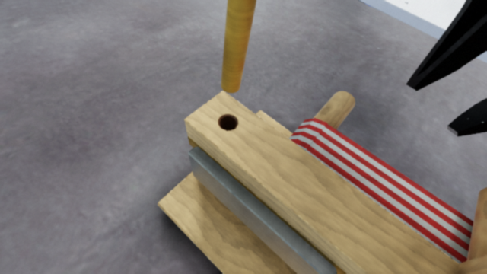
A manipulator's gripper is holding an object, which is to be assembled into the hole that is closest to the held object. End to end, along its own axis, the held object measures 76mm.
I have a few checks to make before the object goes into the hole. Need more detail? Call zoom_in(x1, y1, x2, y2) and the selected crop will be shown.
zoom_in(160, 10, 320, 170)
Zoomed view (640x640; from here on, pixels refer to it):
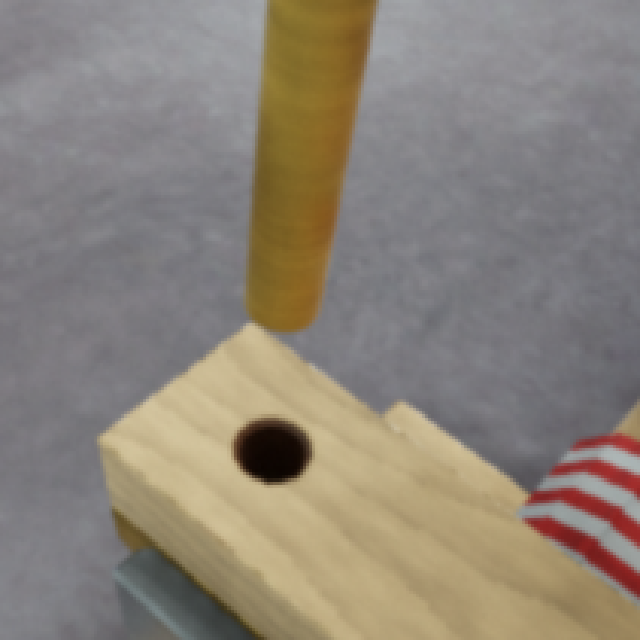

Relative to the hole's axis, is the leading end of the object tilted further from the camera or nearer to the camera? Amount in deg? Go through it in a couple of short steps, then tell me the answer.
Leading end at (280,315)
20 mm back along its center line: (310,85)
If it were straight, that would be at (298,75)
The difference has a component of 8.2 px nearer to the camera
At about 10.0 px/mm, that's 8.2 / 10.0 = 0.8 mm
Its back end leans asin(0.8 / 20) = 2° that way, so its leading end points further from the camera
=> Further, 2 deg

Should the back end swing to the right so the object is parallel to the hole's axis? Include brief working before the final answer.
Leading end at (280,315)
20 mm back along its center line: (310,85)
If it were straight, that would be at (298,75)
The difference has a component of 12.7 px to the right
At about 16.89 px/mm, that's 12.7 / 16.89 = 0.8 mm
Its back end leans asin(0.8 / 20) = 2° that way, so its leading end points to the left
=> No
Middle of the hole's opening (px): (272,449)
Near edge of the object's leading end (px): (278,344)
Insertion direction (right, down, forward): [-0.11, 0.52, 0.85]
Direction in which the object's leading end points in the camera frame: [-0.14, 0.48, 0.86]

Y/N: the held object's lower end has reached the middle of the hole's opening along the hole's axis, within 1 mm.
No
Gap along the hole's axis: 18.2 mm
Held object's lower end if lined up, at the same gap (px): (283,315)
